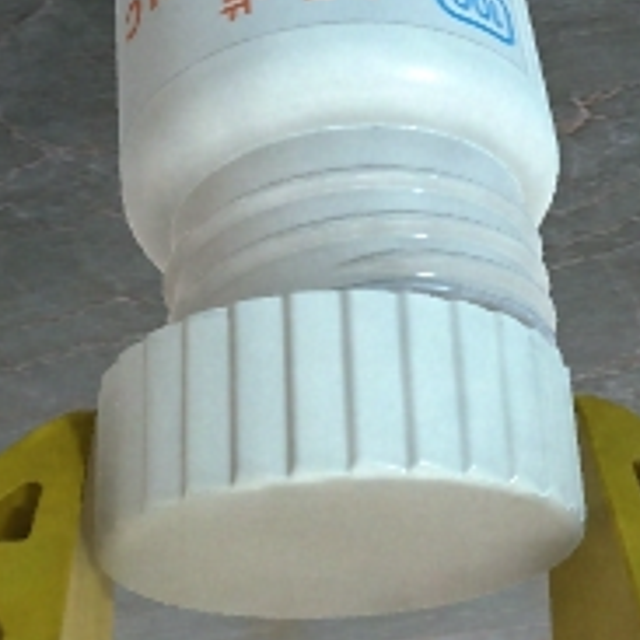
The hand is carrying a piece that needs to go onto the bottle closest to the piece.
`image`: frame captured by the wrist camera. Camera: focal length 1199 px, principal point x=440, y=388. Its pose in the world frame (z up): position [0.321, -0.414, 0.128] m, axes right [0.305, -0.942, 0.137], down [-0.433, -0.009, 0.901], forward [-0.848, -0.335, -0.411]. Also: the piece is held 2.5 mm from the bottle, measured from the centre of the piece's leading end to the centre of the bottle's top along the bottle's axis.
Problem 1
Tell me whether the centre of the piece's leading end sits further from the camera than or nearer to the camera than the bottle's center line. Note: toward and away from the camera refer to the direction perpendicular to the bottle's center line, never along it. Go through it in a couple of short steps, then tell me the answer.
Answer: Leading end at x=338, y=402, bottle at x=369, y=387
Gap along the axis ≈ 2.5 mm
Pushed straight on, it lands at x=335, y=377
Its miss has a component of 14.7 px nearer to the camera
Scale that way ≈ 4.58 px/mm
Offset = 14.7 / 4.58 = 3.2 mm
So: nearer
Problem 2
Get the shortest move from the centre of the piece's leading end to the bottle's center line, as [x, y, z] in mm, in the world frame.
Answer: [-2.2, -3.8, 0.0]
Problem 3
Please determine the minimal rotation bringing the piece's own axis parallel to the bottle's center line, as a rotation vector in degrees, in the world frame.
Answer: [3, 1, 0]
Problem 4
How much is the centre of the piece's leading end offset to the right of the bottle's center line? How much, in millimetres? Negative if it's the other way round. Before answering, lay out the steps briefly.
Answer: Leading end at x=338, y=402, bottle at x=369, y=387
Gap along the axis ≈ 2.5 mm
Pushed straight on, it lands at x=335, y=377
Its miss has a component of 32.0 px to the left
Scale that way ≈ 10.83 px/mm
Offset = 32.0 / 10.83 = 3.0 mm
So: -3.0
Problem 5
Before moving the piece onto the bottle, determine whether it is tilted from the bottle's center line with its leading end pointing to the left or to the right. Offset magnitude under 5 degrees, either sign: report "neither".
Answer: neither
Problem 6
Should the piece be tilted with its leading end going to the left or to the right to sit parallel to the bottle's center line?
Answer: left
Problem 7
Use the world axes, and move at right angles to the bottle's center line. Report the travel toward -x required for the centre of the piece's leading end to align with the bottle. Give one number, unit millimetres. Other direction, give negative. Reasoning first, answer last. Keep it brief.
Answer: Move to the right ≈ 3.0 mm, along [0.29, -0.96, 0.00]
Move further from the camera ≈ 3.2 mm, along [-0.96, -0.29, 0.00]
x: 3.0 × 0.29 + 3.2 × -0.96 = -2.2 mm
So: 2.2
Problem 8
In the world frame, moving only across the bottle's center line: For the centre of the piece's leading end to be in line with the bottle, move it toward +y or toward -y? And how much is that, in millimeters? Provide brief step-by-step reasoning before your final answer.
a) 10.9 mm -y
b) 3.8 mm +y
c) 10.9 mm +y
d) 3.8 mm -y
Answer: Move to the right ≈ 3.0 mm, along [0.29, -0.96, 0.00]
Move further from the camera ≈ 3.2 mm, along [-0.96, -0.29, 0.00]
y: 3.0 × -0.96 + 3.2 × -0.29 = -3.8 mm
So: d
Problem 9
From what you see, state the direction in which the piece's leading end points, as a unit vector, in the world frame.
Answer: [0.02, -0.06, -1.00]
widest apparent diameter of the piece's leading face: 469 px
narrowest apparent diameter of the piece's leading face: 192 px
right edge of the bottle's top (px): x=559, y=365
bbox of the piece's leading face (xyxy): [100, 289, 568, 482]
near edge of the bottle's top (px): x=360, y=293
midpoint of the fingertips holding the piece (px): x=337, y=420
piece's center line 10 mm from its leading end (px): x=343, y=507
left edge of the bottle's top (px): x=174, y=410
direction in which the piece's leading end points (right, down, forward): [-0.08, -0.91, 0.41]
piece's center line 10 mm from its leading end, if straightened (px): x=350, y=506
